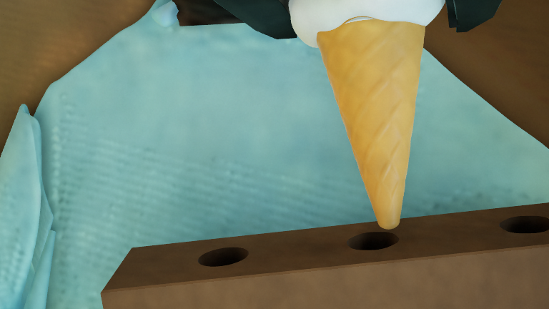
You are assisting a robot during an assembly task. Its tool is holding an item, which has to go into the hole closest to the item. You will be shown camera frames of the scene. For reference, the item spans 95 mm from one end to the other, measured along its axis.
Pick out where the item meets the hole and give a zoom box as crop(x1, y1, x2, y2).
crop(269, 20, 549, 300)
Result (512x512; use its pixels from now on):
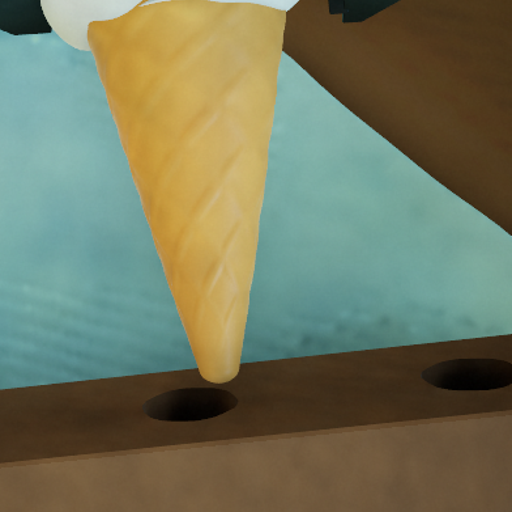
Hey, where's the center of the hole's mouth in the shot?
(189, 404)
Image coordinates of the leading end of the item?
(220, 383)
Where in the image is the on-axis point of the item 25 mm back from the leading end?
(203, 212)
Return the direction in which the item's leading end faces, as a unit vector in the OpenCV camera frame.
[0.09, 0.99, -0.04]
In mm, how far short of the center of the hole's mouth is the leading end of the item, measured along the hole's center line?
3.5 mm
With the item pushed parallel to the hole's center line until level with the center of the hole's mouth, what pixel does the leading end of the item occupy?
(222, 405)
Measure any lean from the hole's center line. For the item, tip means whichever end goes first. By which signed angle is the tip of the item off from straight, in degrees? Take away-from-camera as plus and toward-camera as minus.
-15°
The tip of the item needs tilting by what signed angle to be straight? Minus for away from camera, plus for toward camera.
-15°
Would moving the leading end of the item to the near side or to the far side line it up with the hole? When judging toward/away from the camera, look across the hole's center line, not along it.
Far side
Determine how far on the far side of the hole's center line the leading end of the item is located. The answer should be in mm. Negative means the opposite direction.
-2.0
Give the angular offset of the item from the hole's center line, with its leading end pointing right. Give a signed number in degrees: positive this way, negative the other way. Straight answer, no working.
0
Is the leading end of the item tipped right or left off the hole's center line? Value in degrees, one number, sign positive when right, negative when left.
0
